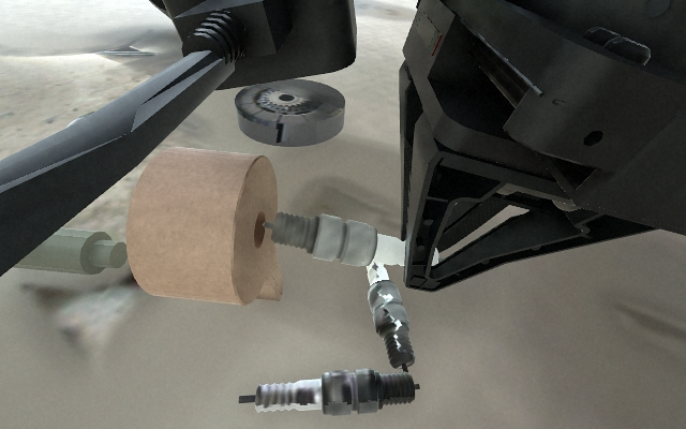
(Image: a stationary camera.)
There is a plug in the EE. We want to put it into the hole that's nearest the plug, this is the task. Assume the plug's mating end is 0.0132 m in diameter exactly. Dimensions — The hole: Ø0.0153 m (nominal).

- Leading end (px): (263, 224)
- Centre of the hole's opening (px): (260, 229)
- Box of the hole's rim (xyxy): [254, 210, 265, 249]
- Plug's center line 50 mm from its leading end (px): (381, 248)
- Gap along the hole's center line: 1.2 mm
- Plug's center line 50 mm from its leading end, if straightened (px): (388, 237)
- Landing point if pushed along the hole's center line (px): (260, 224)
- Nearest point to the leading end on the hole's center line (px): (263, 230)
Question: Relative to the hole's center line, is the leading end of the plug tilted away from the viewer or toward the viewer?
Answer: Toward
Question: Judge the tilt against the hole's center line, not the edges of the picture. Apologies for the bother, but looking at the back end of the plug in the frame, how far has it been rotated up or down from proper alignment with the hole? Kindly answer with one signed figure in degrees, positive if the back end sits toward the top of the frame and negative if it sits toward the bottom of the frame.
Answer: -6°
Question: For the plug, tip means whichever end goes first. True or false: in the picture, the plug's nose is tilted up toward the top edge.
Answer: True
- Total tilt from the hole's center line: 13°
